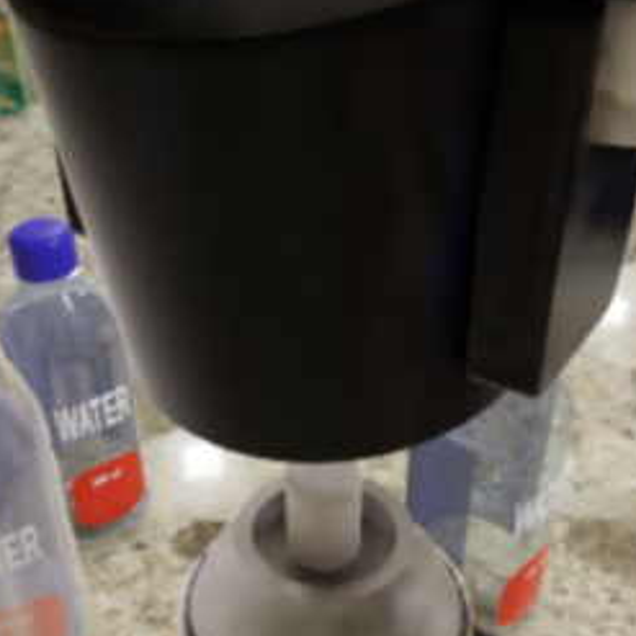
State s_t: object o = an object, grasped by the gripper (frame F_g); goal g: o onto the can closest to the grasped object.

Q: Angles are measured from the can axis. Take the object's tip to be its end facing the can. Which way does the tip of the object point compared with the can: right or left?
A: Right
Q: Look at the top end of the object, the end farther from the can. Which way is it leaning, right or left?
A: Left
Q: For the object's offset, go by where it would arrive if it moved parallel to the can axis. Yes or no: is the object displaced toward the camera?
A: Yes
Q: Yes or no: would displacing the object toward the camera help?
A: No
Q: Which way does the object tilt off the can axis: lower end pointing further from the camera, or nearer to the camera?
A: further
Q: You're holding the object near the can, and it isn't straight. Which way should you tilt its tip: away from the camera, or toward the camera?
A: toward
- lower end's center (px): (328, 303)
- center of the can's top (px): (323, 467)
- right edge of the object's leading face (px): (543, 285)
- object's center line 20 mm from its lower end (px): (310, 167)
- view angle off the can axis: 49°
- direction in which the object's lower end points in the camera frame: [0.18, 0.69, 0.70]
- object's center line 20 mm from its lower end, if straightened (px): (329, 151)
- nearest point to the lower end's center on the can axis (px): (323, 263)
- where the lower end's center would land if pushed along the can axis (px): (327, 513)
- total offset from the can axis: 10 mm
